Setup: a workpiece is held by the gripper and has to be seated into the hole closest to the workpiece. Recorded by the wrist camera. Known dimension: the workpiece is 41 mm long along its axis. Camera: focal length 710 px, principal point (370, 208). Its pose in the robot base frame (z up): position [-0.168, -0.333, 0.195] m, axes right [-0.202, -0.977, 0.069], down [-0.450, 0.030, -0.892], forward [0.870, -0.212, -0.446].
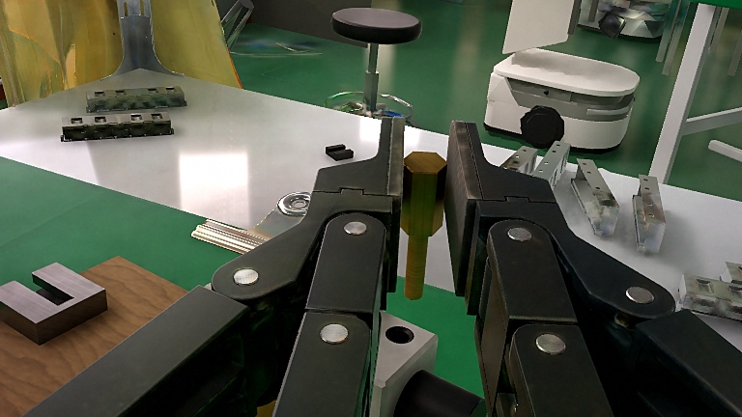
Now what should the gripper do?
Tilt the workpiece's top 7° away from the viewer, pivoting on its lower end. Shift the workpiece 2.5 mm to the left and 2.5 mm away from the viewer. Then guide it straight in.
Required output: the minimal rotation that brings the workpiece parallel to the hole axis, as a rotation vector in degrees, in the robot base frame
[3, 7, 0]
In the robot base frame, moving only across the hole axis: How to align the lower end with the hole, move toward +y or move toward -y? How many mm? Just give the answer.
+y, 1.6 mm
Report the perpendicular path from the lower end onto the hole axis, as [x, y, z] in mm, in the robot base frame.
[3.1, 1.6, 0.0]
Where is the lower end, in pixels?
(413, 296)
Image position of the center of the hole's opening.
(399, 334)
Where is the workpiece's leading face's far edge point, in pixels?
(413, 289)
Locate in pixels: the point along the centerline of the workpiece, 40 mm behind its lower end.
(424, 165)
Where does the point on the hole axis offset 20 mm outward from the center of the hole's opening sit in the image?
(406, 273)
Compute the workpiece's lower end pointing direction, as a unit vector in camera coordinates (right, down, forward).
[-0.03, 0.83, 0.56]
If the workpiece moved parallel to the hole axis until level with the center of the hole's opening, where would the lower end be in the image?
(408, 341)
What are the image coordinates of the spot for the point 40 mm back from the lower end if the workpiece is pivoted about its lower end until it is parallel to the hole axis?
(429, 156)
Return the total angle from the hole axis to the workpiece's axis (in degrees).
8°
